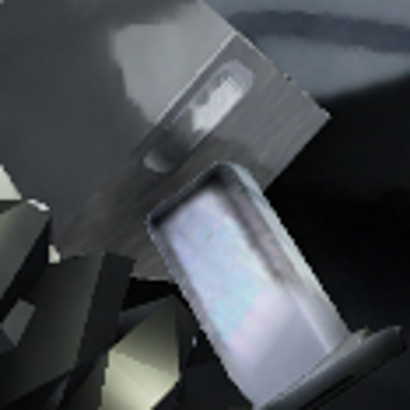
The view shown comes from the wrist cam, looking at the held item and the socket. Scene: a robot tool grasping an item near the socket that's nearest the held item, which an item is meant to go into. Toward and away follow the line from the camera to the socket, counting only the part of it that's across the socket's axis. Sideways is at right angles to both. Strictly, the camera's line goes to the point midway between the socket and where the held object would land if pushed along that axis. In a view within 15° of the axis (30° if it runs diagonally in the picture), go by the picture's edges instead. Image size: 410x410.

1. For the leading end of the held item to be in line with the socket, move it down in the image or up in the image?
up

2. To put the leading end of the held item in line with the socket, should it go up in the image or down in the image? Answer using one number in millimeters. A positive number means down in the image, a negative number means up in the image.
-9

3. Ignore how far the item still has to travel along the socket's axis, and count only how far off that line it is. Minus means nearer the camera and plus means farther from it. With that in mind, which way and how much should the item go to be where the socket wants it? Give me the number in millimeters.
+3 mm

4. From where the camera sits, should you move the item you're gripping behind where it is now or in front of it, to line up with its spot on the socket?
Behind

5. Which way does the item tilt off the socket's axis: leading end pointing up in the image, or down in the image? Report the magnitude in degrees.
13° up

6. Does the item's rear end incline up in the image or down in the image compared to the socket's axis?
down

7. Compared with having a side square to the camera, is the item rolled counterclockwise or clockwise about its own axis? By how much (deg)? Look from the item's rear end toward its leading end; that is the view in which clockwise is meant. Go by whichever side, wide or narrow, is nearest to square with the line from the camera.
17° counterclockwise
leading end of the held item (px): (191, 188)
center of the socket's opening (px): (196, 122)
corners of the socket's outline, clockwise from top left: (225, 65), (250, 84), (170, 175), (138, 163)
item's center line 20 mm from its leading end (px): (249, 286)
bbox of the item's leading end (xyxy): [143, 156, 237, 219]
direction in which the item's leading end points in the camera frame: [-0.50, -0.78, 0.38]
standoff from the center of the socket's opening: 10 mm
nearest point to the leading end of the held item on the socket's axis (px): (231, 156)
